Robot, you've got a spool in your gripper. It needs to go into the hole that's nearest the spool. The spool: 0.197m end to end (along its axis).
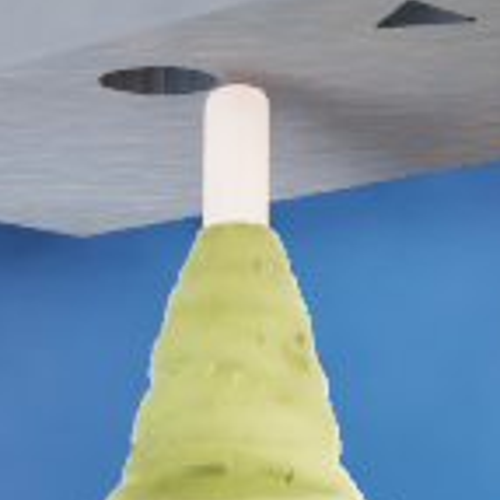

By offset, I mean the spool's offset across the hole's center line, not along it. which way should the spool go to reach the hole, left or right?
left

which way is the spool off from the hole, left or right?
right

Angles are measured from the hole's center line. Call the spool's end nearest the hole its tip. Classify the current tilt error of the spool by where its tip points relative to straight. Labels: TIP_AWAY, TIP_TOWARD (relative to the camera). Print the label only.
TIP_AWAY

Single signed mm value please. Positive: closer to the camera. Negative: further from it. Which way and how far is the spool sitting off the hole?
2

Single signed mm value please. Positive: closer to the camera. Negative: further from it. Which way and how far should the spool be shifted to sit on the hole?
-2

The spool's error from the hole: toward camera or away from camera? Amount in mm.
Toward camera, 2 mm.
